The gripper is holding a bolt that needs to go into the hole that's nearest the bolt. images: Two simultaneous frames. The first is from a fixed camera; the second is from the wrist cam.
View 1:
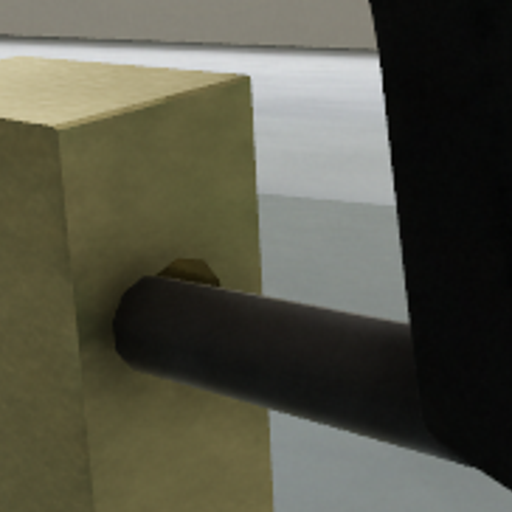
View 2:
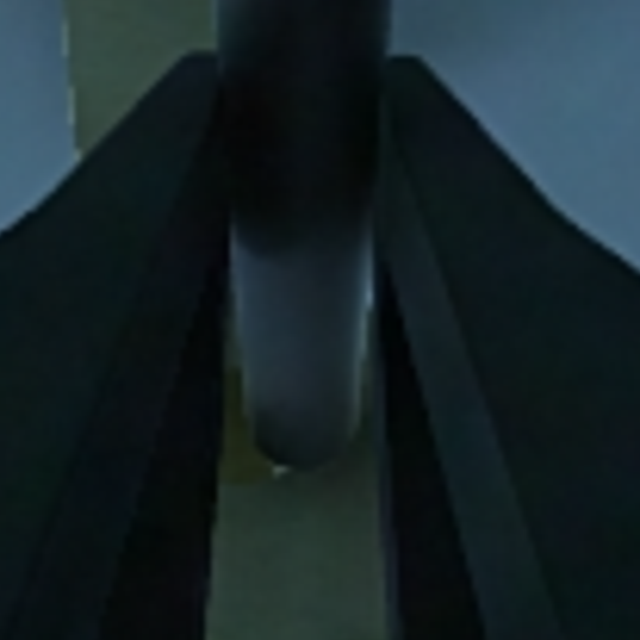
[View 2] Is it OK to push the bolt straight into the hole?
Not yet. Tilt the bolt's tail end 4 degrees further from the camera, pivoting on its leading end. Move the bolt 6.1 mm to the left. Then slide it straight in.
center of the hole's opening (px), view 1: (181, 312)
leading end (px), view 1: (149, 323)
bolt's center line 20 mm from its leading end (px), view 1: (289, 356)
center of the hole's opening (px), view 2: (239, 426)
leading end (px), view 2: (301, 418)
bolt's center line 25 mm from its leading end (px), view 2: (300, 305)
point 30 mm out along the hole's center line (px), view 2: (231, 266)
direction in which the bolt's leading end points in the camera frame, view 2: [-0.02, 0.45, 0.89]
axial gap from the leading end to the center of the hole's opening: 1.4 mm
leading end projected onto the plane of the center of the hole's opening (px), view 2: (301, 424)
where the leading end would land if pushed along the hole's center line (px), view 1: (141, 320)
